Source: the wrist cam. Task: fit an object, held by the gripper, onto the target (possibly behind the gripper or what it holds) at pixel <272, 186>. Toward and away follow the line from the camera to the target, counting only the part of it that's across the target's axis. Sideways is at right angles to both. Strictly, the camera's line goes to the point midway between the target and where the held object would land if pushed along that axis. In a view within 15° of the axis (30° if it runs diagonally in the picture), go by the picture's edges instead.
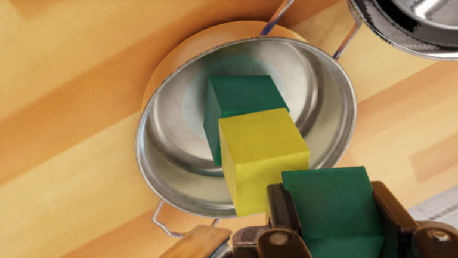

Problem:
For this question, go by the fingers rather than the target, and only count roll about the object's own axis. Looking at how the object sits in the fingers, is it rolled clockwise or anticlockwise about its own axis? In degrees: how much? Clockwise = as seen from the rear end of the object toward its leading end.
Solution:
anticlockwise, 2°
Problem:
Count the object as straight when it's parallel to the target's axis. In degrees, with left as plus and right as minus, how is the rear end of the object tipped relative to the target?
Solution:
+11°
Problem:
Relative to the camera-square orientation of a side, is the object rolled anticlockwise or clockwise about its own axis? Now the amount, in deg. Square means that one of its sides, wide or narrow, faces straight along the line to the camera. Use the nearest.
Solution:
clockwise, 13°
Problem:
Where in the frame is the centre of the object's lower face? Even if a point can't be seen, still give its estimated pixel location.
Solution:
(319, 195)
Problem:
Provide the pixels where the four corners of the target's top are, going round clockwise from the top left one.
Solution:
(234, 165), (311, 150), (306, 204), (237, 219)
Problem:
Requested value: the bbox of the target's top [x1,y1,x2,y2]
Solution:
[234, 150, 311, 219]
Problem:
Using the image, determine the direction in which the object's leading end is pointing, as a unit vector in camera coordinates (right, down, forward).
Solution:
[-0.04, -0.65, 0.76]
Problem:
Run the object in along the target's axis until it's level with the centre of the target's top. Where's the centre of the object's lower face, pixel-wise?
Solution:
(307, 173)
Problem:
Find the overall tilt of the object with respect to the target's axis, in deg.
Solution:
11°
